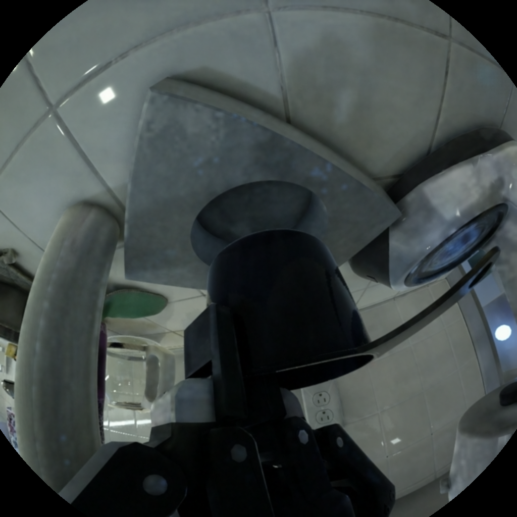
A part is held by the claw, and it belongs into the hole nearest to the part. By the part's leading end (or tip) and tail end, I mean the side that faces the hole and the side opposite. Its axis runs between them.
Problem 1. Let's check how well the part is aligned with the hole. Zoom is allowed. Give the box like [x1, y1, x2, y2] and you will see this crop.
[80, 180, 390, 490]
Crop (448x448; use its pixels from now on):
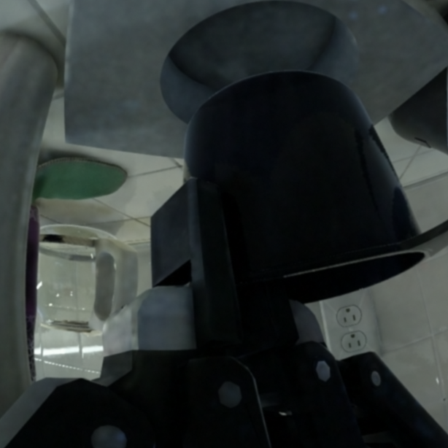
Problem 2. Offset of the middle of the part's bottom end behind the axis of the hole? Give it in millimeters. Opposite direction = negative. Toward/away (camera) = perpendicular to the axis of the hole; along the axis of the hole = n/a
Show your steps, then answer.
Leading end at (275, 134), hole at (262, 84)
Gap along the axis ≈ 15.8 mm
Pushed straight in, it lands at (268, 102)
Its miss has a component of 18.9 px away from the viewer
Scale that way ≈ 1.49 px/mm
Offset = 18.9 / 1.49 = 12.7 mm
=> 12.7
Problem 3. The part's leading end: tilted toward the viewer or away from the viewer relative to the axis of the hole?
away
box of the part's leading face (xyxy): [188, 67, 358, 178]
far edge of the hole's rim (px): (273, 133)
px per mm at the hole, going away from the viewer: 1.6
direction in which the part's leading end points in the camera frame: [-0.13, -0.74, 0.66]
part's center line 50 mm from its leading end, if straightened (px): (303, 262)
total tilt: 8°
